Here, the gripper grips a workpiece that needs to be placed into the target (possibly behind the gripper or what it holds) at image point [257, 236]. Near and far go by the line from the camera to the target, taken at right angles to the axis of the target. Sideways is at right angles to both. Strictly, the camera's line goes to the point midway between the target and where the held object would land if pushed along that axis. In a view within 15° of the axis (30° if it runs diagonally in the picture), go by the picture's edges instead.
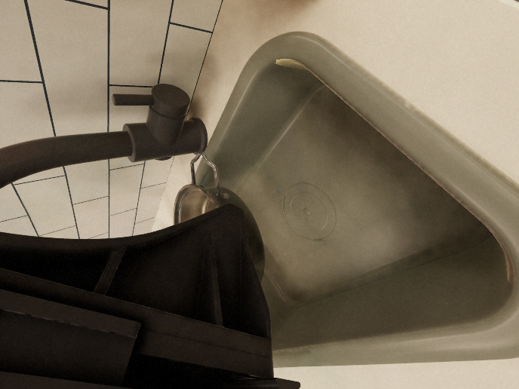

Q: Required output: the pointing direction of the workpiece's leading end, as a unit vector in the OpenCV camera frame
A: [0.80, -0.14, 0.58]
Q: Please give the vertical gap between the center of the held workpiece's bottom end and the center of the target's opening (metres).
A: 0.007 m
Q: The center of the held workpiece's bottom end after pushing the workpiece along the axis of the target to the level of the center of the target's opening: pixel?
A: (236, 234)
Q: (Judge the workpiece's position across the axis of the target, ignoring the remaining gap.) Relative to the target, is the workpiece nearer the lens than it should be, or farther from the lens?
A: Farther
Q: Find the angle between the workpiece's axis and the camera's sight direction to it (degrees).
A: 58.3°
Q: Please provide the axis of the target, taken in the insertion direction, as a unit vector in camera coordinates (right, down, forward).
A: [0.77, -0.20, 0.60]
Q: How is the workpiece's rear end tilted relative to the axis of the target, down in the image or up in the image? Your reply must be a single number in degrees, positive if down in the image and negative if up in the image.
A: -3.8
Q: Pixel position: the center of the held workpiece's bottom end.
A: (230, 237)
